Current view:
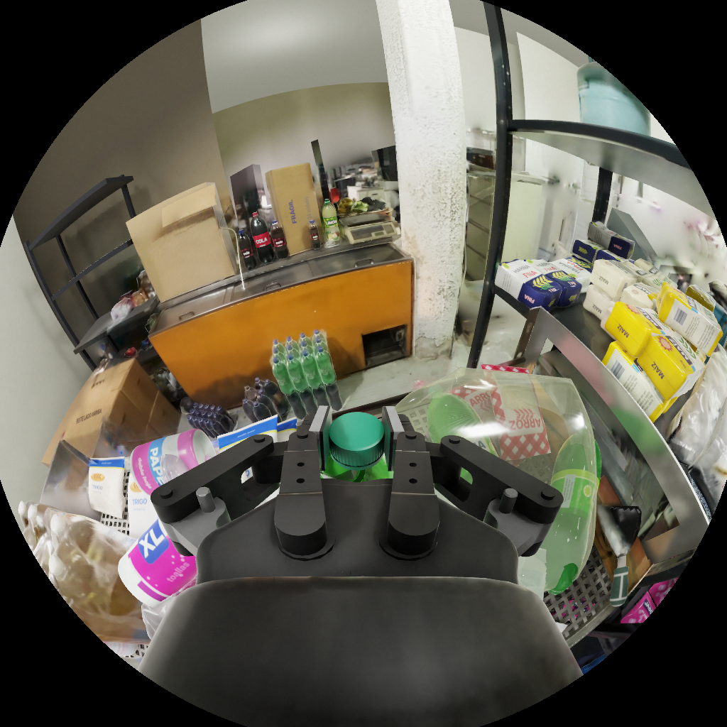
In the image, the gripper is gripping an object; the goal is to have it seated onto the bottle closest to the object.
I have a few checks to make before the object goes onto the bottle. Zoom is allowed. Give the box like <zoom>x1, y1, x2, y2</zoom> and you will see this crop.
<zoom>300, 390, 430, 520</zoom>
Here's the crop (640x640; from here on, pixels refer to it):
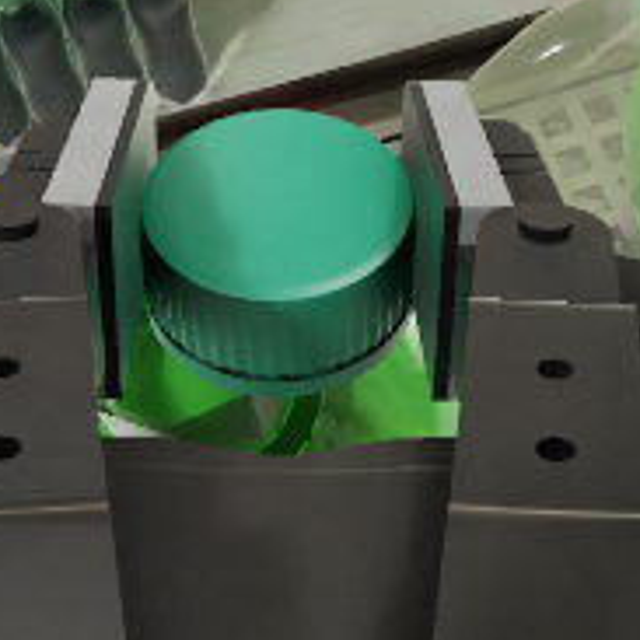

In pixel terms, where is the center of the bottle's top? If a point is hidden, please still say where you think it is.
[175, 337]

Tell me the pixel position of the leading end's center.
[280, 291]

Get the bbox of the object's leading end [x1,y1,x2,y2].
[146, 198, 414, 397]

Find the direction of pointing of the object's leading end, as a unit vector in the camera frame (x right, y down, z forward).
[0.01, 0.86, 0.51]

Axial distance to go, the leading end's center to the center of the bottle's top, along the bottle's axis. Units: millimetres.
5.8 mm

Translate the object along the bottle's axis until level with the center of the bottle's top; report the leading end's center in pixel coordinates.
[286, 313]

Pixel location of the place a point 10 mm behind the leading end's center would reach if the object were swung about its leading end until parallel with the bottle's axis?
[269, 249]

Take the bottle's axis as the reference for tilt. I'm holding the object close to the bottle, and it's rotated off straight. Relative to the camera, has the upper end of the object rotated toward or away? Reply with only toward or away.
away
